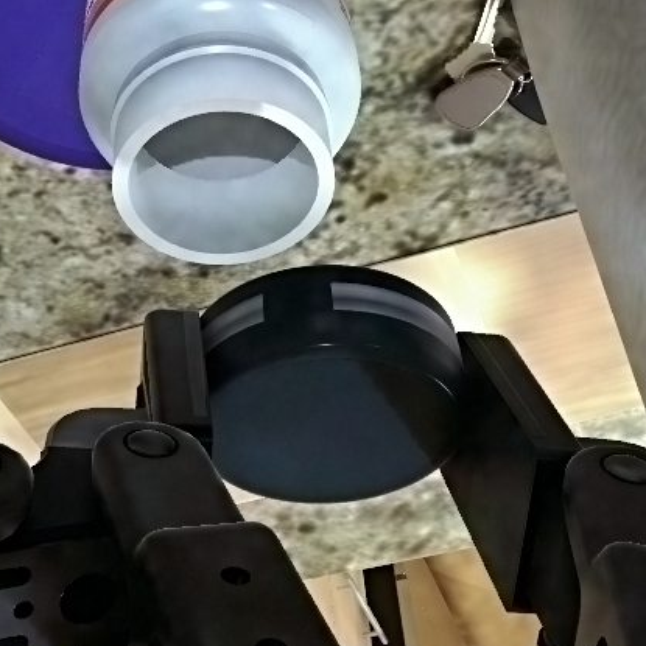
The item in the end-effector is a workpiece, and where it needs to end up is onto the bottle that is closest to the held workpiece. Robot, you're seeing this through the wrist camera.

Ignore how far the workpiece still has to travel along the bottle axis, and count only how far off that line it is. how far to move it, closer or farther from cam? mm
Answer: closer, 5.6 mm

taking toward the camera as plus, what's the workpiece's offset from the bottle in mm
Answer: -5.6 mm

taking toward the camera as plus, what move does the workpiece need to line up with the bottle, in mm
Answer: +5.6 mm

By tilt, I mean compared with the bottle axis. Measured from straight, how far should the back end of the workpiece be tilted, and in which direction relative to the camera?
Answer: 3°, toward the camera

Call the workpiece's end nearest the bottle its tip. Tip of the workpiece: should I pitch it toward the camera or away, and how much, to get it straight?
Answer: Away, 3°

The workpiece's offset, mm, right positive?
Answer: 12.8 mm

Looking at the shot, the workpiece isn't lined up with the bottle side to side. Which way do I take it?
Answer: Left

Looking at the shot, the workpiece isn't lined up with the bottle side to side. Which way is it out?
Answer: Right
